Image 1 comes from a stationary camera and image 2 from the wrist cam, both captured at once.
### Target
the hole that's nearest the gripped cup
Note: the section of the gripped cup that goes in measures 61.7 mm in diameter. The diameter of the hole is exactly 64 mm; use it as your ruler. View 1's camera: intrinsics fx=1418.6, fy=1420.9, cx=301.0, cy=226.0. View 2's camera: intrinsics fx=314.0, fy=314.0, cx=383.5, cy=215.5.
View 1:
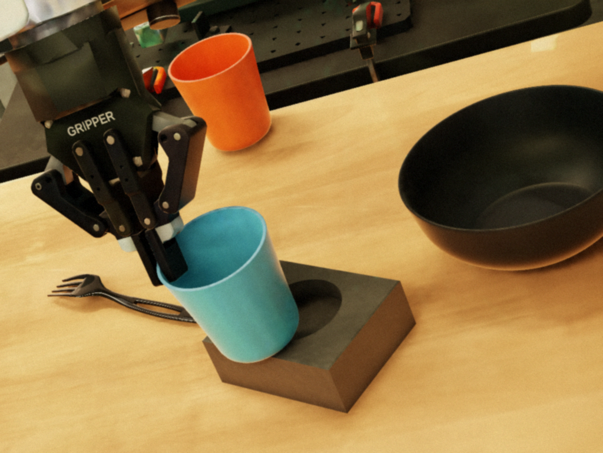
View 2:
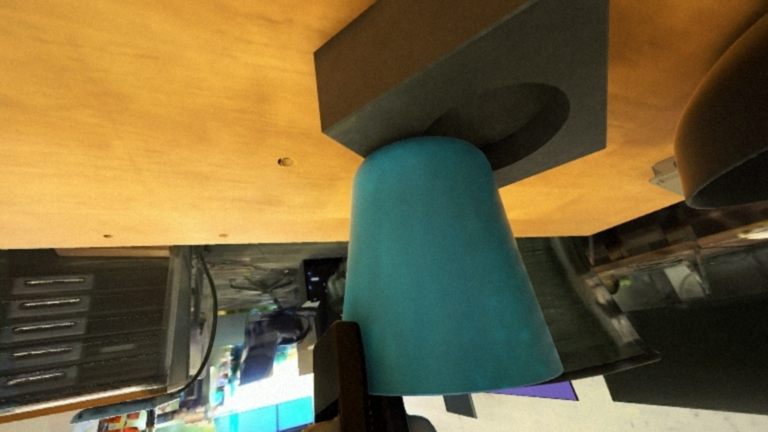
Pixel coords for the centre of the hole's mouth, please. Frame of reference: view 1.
[297, 309]
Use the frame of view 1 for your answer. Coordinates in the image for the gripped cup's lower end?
[261, 334]
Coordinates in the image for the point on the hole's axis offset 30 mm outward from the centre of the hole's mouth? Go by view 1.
[283, 276]
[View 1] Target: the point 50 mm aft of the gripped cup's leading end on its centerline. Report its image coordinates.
[231, 283]
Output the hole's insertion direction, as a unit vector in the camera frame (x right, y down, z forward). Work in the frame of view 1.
[0.32, 0.78, 0.54]
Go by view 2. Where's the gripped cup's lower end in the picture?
[418, 167]
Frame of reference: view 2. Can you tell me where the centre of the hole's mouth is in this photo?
[488, 140]
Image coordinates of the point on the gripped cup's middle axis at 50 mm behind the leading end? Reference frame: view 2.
[432, 279]
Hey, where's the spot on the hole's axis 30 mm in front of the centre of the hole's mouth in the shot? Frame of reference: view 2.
[509, 203]
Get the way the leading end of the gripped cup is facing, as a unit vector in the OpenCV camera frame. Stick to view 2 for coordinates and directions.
[-0.08, -0.94, 0.33]
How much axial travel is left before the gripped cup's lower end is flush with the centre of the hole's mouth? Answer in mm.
3 mm
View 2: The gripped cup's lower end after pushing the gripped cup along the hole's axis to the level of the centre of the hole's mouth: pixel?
[417, 162]
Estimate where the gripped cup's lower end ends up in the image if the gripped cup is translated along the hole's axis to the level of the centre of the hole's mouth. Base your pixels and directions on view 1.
[263, 337]
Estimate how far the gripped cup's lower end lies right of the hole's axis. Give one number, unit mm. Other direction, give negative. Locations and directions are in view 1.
-29
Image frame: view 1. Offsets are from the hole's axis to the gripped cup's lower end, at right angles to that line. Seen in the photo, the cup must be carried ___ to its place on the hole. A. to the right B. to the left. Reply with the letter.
A
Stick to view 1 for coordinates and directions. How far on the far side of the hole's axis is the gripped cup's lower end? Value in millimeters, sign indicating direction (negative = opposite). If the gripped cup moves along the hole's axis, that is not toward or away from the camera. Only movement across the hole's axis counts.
-12
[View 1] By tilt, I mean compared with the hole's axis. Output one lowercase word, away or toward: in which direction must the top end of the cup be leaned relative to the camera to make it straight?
away
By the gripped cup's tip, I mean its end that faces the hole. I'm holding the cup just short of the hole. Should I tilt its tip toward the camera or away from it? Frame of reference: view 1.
Toward the camera.
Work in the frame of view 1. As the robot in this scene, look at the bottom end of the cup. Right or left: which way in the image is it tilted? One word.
right
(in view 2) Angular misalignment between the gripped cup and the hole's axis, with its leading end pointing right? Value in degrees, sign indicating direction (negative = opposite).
+5
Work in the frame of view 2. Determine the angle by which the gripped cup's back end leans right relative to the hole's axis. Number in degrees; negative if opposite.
-5
